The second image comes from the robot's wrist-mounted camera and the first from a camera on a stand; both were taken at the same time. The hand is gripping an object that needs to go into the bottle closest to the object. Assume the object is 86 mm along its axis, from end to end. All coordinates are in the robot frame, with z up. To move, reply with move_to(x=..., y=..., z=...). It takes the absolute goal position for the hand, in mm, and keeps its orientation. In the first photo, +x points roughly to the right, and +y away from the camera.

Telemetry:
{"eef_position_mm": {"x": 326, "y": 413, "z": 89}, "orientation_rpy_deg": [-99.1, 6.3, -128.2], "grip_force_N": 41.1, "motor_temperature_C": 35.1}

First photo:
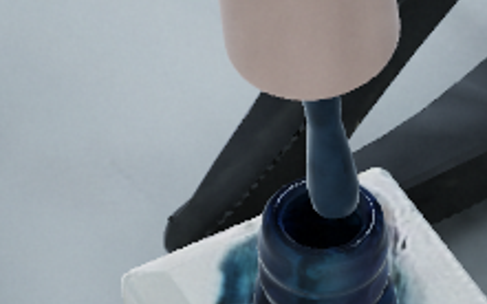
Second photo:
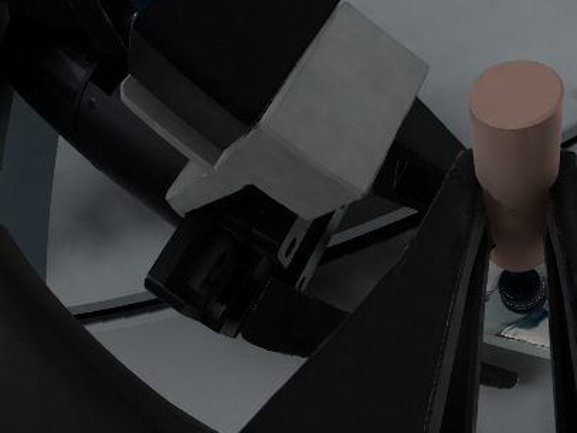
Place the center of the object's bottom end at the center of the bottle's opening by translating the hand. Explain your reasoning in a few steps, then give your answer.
Now at {"x": 326, "y": 413, "z": 89}
Move by {"x": -1, "y": 1, "z": -3}
x: 326 - 1 = 325
y: 413 + 1 = 414
z: 89 - 3 = 86
Answer: move_to(x=325, y=414, z=86)
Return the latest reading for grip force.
41.1 N
